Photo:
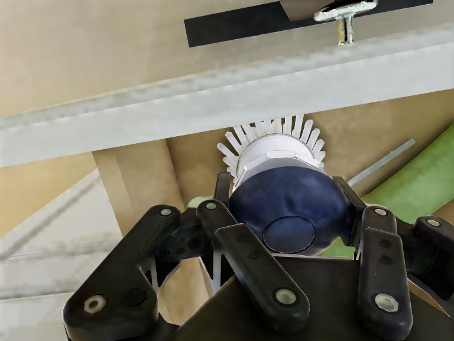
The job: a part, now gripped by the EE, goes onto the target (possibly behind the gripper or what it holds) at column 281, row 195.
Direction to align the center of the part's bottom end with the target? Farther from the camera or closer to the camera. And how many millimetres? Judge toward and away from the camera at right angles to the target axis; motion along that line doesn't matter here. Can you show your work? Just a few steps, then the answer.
Leading end at [284, 215], target at [281, 195]
Gap along the axis ≈ 15.3 mm
Pushed straight on, it lands at [281, 201]
Its miss has a component of 5.6 px farther from the camera
Scale that way ≈ 1.66 px/mm
Offset = 5.6 / 1.66 = 3.4 mm
Answer: closer, 3.4 mm
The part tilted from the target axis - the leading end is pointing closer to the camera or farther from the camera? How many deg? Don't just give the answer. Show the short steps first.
If it were straight, the part would be seen about 30° from end-on
It's seen about 44° from end-on
Its rear end leans 44 - 30 = 14° farther from the camera, so its leading end points closer to the camera
Answer: closer, 14°
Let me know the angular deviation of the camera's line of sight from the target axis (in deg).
26°
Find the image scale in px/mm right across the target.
1.9
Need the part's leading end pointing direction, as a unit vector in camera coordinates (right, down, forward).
[0.02, -0.57, 0.82]
